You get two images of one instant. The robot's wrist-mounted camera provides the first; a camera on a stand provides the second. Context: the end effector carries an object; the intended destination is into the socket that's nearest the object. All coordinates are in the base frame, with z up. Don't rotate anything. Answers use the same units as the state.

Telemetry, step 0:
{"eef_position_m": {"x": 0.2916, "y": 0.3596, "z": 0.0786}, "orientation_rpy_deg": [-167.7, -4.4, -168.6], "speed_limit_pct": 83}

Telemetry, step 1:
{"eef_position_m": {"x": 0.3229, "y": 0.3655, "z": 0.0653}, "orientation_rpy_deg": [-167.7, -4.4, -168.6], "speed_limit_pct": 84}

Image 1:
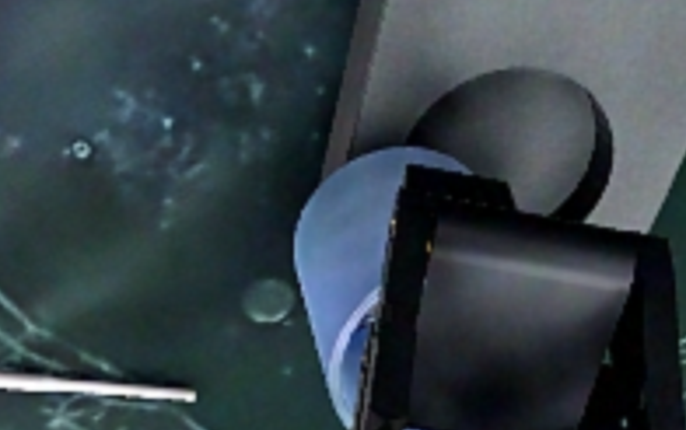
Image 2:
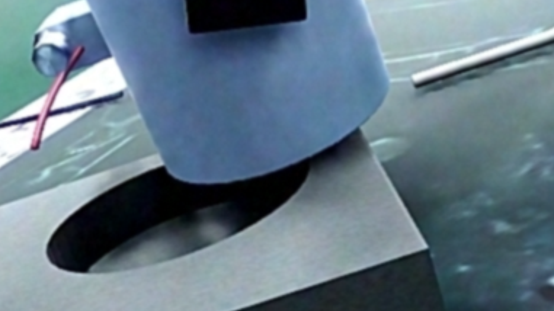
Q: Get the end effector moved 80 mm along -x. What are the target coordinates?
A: {"x": 0.2429, "y": 0.3655, "z": 0.0653}
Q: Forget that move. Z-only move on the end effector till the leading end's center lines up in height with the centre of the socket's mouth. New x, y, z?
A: {"x": 0.3229, "y": 0.3655, "z": 0.0615}
